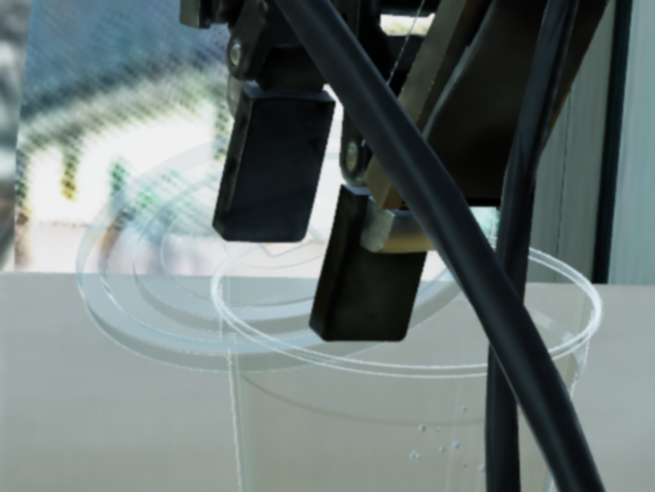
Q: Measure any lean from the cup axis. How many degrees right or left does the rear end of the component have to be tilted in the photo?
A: 12° right.
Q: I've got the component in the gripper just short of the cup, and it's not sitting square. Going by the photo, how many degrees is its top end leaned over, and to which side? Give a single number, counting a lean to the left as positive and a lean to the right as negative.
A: 12°
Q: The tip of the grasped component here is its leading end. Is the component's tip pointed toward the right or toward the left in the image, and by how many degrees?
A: Toward the right, 12°
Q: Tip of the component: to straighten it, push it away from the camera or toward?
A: Toward
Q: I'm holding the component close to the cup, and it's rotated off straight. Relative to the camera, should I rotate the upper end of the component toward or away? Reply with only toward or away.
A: away
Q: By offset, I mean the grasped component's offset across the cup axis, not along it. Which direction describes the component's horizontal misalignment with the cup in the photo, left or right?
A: Left
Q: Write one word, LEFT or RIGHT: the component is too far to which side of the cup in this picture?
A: LEFT
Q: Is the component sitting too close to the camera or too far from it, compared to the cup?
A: Too close
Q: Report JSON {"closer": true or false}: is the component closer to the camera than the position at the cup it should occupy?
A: {"closer": true}
